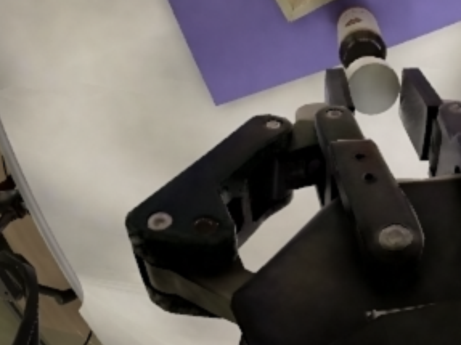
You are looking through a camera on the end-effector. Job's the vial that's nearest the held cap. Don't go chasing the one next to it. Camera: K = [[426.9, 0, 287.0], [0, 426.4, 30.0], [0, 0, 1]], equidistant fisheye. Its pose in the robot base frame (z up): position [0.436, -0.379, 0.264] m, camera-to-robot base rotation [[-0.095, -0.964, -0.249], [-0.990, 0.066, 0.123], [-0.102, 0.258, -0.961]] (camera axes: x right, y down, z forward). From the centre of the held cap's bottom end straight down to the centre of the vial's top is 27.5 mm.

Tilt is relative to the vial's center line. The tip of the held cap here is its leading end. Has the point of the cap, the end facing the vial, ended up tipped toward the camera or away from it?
Away from it
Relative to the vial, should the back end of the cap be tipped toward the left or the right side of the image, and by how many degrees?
Toward the left side, 6 degrees
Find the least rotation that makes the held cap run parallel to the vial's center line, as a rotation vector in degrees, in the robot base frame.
[-5, -6, 0]
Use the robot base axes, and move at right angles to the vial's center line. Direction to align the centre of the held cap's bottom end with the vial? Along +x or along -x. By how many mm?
0.2 mm -x
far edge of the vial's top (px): [367, 77]
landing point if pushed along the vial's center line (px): [363, 59]
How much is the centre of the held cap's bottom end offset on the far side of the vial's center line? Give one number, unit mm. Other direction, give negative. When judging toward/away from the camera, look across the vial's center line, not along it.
-0.2
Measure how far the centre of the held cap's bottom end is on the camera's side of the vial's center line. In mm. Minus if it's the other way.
0.2
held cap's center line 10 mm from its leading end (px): [372, 87]
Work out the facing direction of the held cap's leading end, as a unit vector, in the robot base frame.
[-0.11, 0.09, -0.99]
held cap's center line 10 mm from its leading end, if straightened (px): [370, 89]
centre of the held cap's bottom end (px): [368, 80]
